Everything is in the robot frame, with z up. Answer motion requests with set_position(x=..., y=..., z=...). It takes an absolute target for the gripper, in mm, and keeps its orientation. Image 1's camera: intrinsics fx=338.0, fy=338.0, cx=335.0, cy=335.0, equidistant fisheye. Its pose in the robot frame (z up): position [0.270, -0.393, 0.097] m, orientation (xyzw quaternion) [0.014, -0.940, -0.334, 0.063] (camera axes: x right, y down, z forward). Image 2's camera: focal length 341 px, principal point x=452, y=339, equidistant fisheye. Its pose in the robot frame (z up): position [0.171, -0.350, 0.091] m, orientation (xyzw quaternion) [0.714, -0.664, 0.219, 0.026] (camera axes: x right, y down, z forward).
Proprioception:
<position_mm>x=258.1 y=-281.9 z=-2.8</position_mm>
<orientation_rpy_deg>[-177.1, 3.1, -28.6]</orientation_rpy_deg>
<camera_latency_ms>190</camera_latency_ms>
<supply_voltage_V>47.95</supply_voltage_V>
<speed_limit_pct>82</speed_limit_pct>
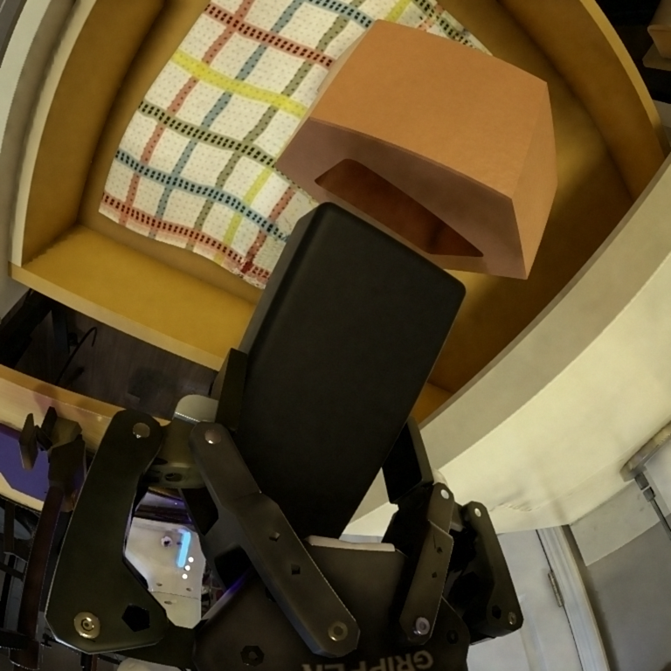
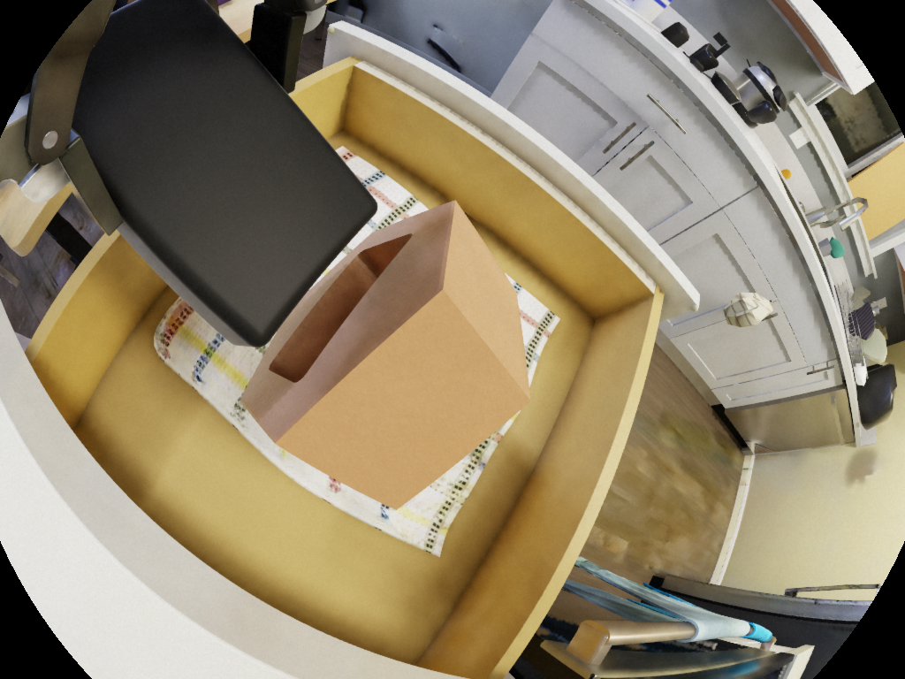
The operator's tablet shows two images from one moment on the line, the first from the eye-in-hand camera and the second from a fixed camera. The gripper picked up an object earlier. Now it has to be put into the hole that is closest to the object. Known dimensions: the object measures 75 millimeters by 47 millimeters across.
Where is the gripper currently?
x=258.1 y=-281.9 z=-2.8
